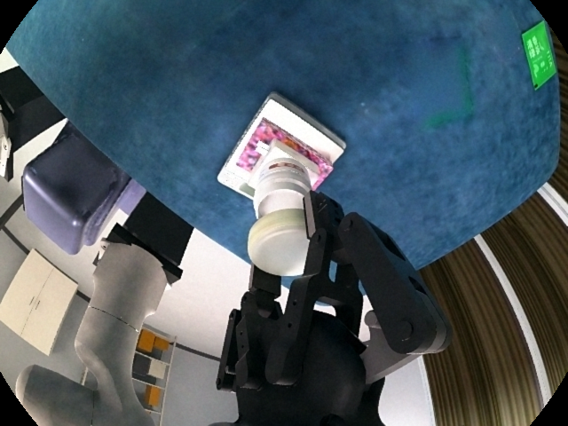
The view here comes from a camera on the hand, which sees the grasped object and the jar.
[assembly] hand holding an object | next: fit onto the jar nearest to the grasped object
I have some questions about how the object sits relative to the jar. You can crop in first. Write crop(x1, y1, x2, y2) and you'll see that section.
crop(220, 150, 360, 290)
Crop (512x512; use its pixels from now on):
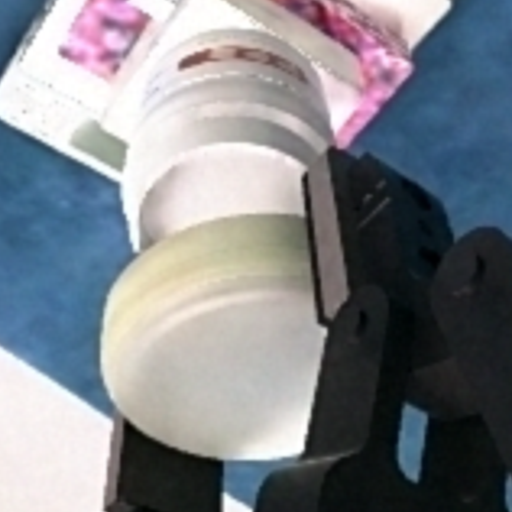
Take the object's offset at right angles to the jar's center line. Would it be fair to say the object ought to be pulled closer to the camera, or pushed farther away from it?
pushed
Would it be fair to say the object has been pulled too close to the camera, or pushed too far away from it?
pulled
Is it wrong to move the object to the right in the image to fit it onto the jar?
Yes
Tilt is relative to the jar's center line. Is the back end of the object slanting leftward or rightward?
It slants rightward.
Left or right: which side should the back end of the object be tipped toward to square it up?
Left
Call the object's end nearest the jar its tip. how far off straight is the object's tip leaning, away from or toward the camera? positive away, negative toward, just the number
-2°
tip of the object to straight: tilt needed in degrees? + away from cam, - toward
+2°
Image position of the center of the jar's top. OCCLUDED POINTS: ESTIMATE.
(232, 229)
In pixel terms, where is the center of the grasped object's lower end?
(255, 325)
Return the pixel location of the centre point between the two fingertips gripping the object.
(258, 298)
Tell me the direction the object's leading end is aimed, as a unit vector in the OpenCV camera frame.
[-0.06, -0.68, 0.74]
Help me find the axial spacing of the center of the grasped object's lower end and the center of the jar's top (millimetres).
29.6
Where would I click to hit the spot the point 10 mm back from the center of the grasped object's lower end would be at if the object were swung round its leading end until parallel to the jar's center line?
(256, 367)
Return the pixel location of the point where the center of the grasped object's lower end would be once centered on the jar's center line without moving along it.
(232, 333)
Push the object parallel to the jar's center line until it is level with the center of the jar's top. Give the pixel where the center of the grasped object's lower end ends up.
(253, 221)
